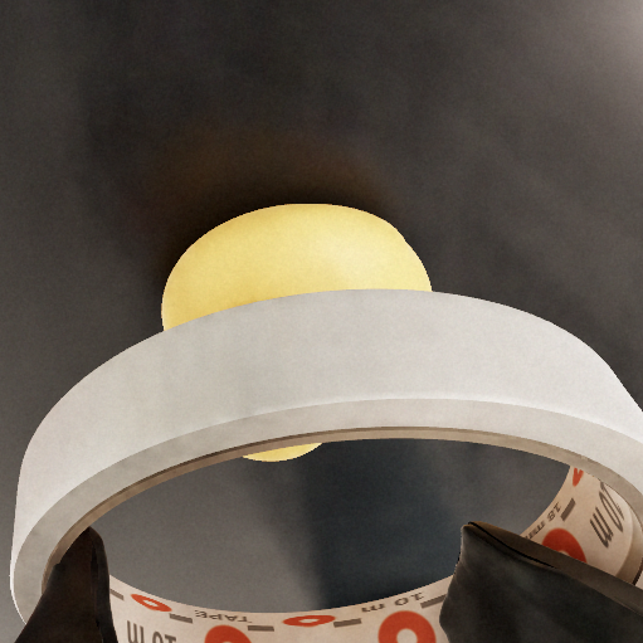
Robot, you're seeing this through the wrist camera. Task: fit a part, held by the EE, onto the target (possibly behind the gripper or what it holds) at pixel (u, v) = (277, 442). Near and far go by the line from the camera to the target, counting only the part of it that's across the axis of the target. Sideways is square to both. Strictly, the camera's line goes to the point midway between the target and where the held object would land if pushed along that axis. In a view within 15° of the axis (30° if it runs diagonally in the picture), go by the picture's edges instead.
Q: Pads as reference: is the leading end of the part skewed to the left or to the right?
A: Right
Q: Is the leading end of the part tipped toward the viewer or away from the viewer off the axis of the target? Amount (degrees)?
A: 1° away
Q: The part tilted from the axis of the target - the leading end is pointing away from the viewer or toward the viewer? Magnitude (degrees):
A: 1° away
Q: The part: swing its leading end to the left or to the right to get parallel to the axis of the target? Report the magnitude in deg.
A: 0°
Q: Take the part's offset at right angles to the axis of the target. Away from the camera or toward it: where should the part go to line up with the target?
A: Toward it
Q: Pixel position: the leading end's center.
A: (292, 500)
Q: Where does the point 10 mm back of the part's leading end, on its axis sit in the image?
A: (306, 556)
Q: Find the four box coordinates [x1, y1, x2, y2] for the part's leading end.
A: [19, 281, 628, 625]
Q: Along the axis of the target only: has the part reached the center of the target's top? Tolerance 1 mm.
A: No
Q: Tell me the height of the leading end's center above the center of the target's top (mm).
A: 9.3
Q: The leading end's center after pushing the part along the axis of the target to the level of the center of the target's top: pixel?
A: (281, 454)
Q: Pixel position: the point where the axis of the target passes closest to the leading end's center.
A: (289, 488)
